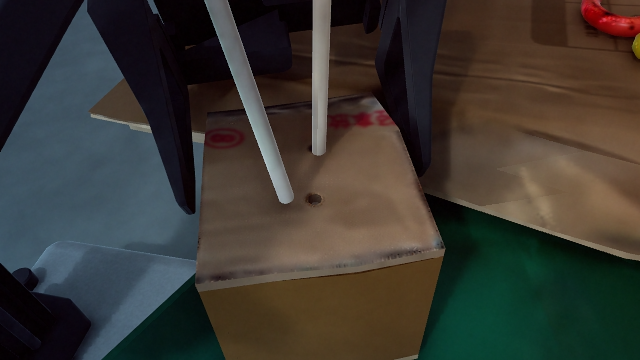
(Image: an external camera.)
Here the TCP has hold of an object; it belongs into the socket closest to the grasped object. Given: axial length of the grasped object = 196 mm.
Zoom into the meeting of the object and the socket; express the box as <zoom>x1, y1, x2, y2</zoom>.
<zoom>240, 120, 360, 240</zoom>
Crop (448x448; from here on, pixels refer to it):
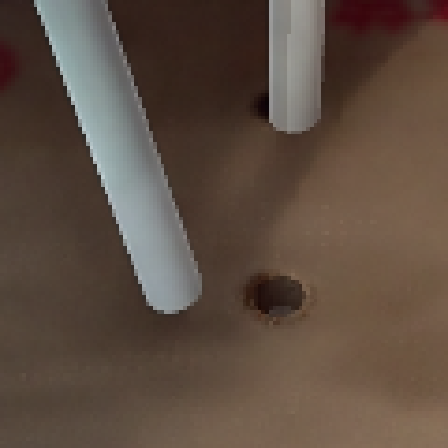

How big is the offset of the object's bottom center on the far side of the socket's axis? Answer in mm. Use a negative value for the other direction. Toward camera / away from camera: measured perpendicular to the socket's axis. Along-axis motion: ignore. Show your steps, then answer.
Bottom at (176, 296), socket at (278, 296)
Gap along the axis ≈ 3.1 mm
Pushed straight in, it lands at (180, 320)
Its miss has a component of 10.8 px toward the camera
Scale that way ≈ 9.0 px/mm
Offset = 10.8 / 9.0 = 1.2 mm
So: -1.2

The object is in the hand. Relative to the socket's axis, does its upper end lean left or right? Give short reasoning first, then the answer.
Bottom at (176, 296)
20 mm back along its center line: (112, 118)
If it were straight, that would be at (147, 121)
The difference has a component of 34.7 px left
At about 13.46 px/mm, that's 34.7 / 13.46 = 2.6 mm
Its upper end leans asin(2.6 / 20) = 7° that way, so its bottom points right
So: left

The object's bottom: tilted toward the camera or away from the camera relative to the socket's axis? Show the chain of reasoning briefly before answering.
If it were straight, the object would be seen about 41° from end-on
It's seen about 45° from end-on
Its upper end leans 45 - 41 = 4° away from the camera, so its bottom points toward the camera
So: toward

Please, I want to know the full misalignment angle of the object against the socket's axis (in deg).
8
